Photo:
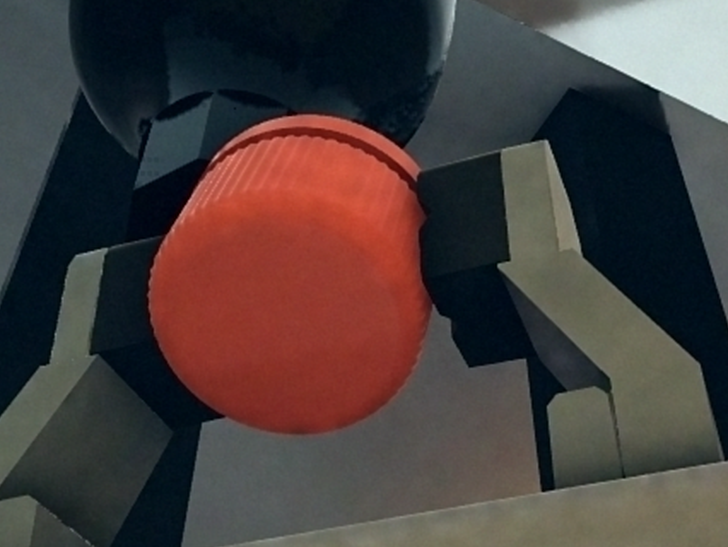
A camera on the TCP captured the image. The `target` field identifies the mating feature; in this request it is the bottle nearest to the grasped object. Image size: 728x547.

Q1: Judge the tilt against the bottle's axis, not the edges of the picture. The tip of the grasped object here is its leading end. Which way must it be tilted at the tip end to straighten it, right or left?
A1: left
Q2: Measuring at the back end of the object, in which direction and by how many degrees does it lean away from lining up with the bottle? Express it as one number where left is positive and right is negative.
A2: +9°
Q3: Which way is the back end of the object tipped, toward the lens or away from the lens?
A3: Toward the lens
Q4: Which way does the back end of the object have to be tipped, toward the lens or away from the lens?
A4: Away from the lens
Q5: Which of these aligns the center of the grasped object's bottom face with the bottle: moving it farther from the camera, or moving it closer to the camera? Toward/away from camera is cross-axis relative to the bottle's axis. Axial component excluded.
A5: farther
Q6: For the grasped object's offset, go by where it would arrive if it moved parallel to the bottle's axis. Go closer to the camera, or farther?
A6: Farther.
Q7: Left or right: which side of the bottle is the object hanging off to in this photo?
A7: right
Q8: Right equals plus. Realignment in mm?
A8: -11.4 mm
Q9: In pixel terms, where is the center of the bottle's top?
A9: (222, 241)
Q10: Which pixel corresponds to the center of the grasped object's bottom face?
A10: (318, 235)
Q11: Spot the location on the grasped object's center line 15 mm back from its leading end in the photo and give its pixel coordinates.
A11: (293, 296)
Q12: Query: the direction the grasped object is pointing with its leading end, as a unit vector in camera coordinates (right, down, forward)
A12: [0.15, -0.46, 0.88]
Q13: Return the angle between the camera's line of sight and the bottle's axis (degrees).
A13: 40
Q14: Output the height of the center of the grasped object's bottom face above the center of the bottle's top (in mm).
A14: 5.0
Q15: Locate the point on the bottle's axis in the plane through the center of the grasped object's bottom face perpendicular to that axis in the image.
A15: (217, 267)
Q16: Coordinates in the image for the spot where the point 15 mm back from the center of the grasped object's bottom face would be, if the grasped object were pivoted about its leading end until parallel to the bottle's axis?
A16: (311, 321)
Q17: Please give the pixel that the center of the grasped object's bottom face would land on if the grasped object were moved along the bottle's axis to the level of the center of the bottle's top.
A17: (320, 209)
